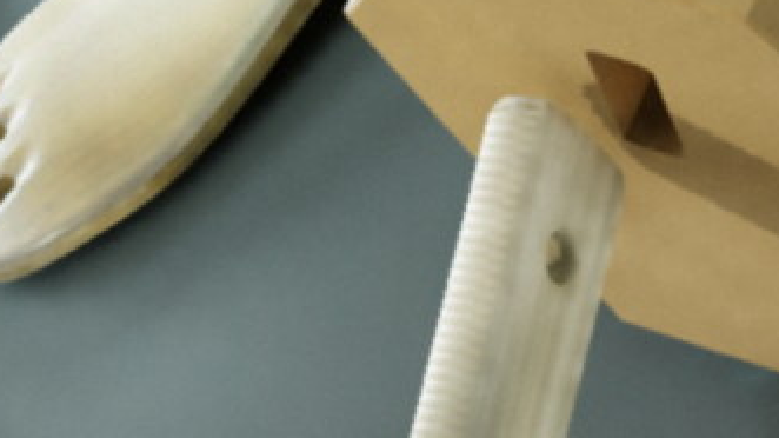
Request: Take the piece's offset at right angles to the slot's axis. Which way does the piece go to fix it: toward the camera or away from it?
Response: Toward the camera, 6 mm.
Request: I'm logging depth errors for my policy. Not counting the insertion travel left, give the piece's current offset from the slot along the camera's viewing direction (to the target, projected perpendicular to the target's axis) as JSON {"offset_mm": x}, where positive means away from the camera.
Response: {"offset_mm": 6}
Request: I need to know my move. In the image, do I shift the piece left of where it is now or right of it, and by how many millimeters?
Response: Right of it, 7 mm
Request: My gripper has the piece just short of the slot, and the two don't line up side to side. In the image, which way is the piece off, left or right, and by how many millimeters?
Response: Left, 7 mm
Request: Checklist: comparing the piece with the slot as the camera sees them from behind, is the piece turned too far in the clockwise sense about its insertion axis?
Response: No
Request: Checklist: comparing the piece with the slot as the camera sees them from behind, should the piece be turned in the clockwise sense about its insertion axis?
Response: Yes
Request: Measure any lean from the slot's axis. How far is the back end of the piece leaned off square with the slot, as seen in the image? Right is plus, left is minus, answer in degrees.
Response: 9°
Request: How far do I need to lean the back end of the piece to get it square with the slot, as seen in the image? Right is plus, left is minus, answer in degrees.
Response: -9°
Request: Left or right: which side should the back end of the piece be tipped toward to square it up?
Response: Left
